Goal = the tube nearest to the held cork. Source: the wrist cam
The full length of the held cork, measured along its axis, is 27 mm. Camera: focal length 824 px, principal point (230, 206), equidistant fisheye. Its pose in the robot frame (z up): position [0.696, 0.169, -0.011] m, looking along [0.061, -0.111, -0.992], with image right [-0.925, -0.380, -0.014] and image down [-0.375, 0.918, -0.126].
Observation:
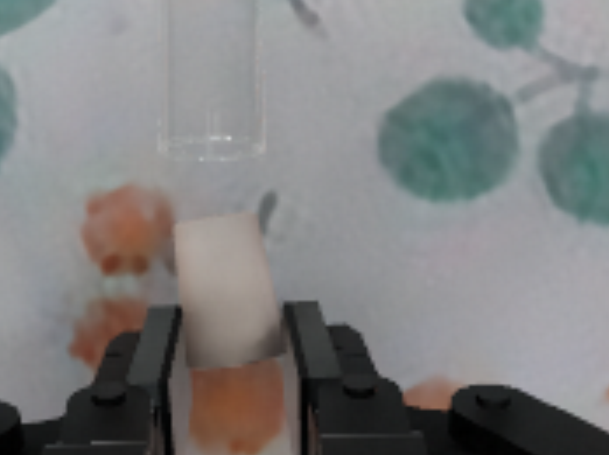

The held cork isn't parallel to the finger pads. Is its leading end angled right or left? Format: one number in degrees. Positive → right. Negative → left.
-7
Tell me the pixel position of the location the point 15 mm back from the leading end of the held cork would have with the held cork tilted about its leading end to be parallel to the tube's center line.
(216, 298)
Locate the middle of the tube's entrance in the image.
(212, 151)
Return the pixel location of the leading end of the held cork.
(214, 218)
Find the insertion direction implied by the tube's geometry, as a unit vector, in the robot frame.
[0.40, -0.92, 0.00]
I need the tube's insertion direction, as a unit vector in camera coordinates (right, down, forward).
[-0.02, -0.99, 0.13]
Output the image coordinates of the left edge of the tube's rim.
(165, 152)
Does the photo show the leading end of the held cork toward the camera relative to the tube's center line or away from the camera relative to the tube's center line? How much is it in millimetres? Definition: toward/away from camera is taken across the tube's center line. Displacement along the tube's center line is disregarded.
Hard to tell from this view: probably between 2.0 mm away and 16.0 mm away. I'd look again from closer, or from another side.
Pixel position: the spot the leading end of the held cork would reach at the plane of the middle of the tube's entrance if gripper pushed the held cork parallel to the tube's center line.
(213, 157)
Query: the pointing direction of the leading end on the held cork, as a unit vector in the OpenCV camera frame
[-0.16, -0.98, 0.07]
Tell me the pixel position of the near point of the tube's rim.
(212, 142)
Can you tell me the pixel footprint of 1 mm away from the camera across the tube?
1.1
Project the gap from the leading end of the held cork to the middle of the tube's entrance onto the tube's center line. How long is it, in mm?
11.7 mm
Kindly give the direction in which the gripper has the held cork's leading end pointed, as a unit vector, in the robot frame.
[0.52, -0.85, 0.06]
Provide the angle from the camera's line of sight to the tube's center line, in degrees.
79
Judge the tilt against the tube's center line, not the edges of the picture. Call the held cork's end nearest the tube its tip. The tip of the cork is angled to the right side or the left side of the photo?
It is angled to the left side.
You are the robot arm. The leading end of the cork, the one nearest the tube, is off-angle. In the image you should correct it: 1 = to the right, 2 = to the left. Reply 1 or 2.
1
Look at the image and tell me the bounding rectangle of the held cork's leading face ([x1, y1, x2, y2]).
[172, 210, 257, 225]
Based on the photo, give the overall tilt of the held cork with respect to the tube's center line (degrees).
9
